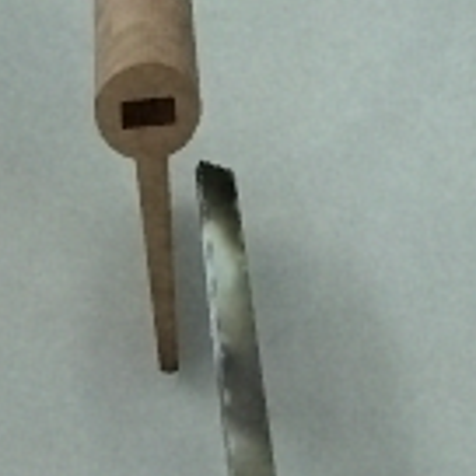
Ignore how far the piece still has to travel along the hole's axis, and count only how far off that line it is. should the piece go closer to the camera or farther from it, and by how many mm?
closer to the camera, 7 mm
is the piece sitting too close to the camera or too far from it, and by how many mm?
too far from the camera, 7 mm
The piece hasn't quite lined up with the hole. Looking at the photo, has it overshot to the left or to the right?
It has overshot to the right.
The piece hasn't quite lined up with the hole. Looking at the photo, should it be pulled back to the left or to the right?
It should be pulled back to the left.
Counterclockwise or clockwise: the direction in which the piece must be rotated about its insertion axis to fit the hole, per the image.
counterclockwise
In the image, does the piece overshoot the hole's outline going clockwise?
Yes.
